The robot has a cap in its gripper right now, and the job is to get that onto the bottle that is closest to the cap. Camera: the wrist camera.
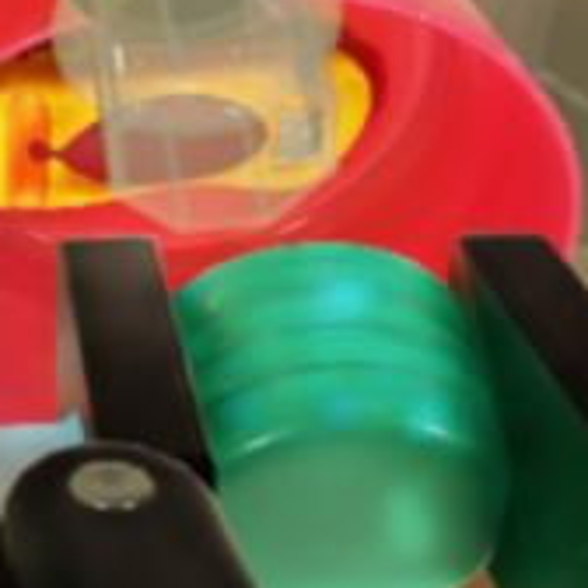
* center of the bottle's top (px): x=223, y=150
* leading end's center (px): x=297, y=352
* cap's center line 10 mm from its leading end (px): x=321, y=457
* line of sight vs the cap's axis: 50°
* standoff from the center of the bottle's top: 21.0 mm
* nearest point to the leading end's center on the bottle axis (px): x=265, y=345
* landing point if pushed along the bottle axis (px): x=252, y=157

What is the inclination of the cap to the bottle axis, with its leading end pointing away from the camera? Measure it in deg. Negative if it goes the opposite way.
1

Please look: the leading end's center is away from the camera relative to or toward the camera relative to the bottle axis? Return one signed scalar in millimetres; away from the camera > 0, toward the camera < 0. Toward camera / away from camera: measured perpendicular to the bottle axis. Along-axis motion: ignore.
1.5

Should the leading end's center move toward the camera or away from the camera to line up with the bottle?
toward
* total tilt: 1°
